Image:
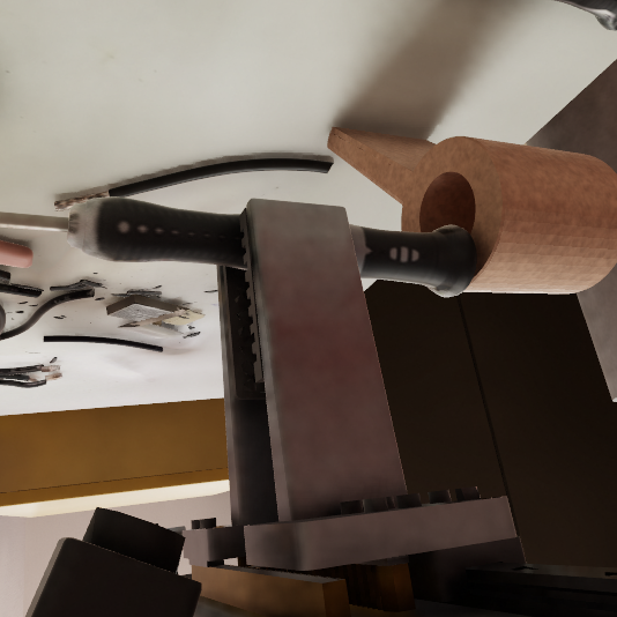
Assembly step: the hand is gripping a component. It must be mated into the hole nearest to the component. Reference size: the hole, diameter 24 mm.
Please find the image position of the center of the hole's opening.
(445, 214)
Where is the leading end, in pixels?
(456, 261)
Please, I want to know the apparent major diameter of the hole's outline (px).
85
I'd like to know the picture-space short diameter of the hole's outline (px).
55
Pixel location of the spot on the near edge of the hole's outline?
(475, 214)
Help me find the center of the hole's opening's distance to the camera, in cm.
17.5 cm
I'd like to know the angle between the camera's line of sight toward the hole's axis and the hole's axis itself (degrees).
51
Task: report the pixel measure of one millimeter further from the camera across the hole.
2.3
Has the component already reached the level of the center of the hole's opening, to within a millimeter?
Yes
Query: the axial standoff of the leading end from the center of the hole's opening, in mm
0.8
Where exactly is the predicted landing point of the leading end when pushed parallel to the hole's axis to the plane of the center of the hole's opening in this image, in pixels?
(458, 261)
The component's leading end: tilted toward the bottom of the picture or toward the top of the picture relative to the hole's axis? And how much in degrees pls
2° down
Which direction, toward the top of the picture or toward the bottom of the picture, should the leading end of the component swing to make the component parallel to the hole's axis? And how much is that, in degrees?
2° up
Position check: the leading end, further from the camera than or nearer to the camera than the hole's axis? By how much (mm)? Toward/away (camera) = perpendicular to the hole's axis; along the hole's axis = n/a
7.1 mm nearer
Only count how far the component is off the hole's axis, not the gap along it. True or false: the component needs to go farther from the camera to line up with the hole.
True
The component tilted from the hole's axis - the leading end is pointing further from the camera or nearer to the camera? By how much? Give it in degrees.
1° nearer
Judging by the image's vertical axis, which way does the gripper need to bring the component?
Up
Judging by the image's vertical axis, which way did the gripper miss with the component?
Down
